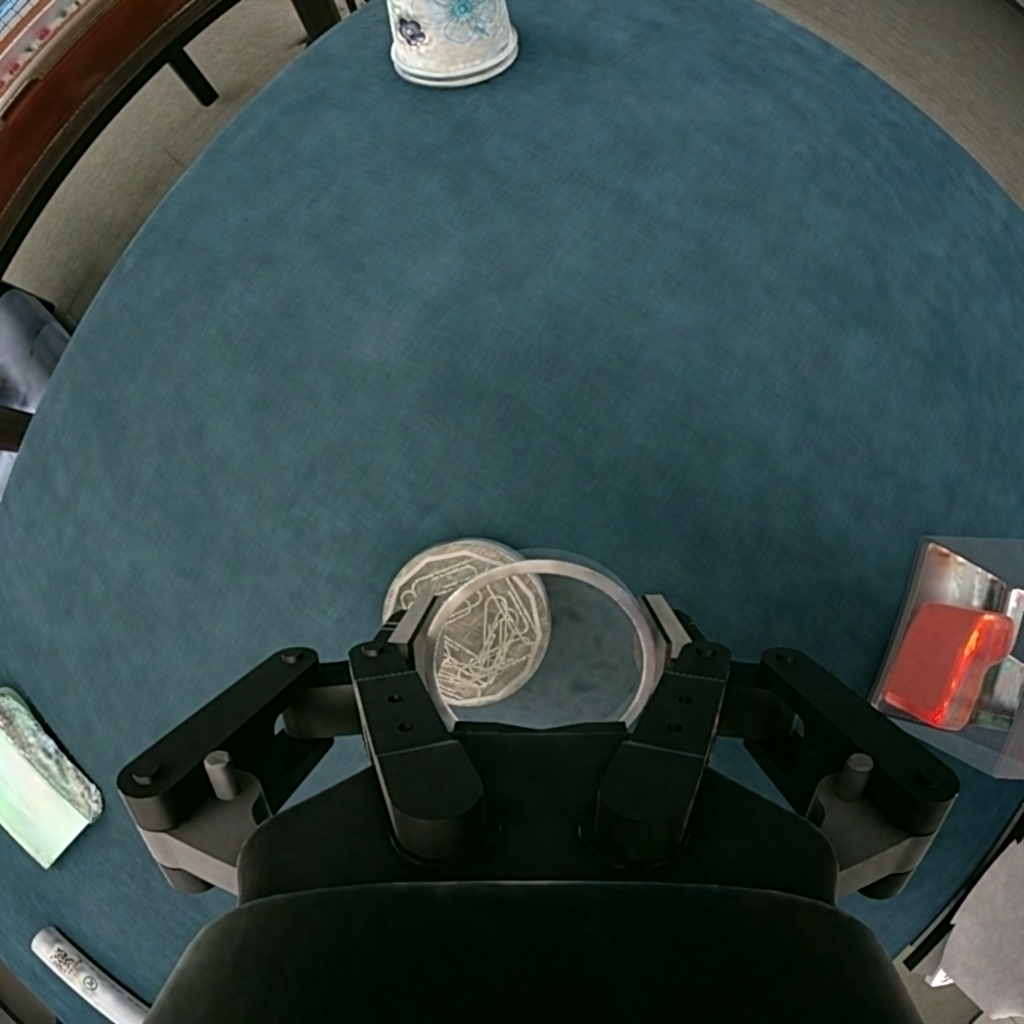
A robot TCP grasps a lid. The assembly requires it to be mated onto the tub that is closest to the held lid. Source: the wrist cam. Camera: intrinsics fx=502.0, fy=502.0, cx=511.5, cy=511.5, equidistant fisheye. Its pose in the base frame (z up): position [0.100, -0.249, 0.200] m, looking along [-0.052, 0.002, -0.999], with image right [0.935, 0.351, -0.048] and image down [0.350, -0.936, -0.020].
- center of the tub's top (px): [461, 630]
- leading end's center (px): [539, 652]
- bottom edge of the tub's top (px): [462, 704]
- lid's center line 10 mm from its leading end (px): [539, 669]
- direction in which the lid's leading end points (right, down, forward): [0.05, -0.19, 0.98]
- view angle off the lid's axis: 27 deg
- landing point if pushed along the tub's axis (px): [539, 630]
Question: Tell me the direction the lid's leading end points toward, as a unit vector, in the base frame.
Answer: [-0.07, 0.20, -0.98]
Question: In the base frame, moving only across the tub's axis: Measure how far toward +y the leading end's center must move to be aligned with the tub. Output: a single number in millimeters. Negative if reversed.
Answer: -9.5
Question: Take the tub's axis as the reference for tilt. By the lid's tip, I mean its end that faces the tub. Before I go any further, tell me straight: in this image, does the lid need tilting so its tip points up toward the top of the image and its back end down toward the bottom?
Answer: No
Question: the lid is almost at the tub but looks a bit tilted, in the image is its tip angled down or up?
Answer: its tip is angled up.
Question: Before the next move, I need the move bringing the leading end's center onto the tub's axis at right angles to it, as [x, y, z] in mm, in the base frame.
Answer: [-24.6, -9.5, 0.0]
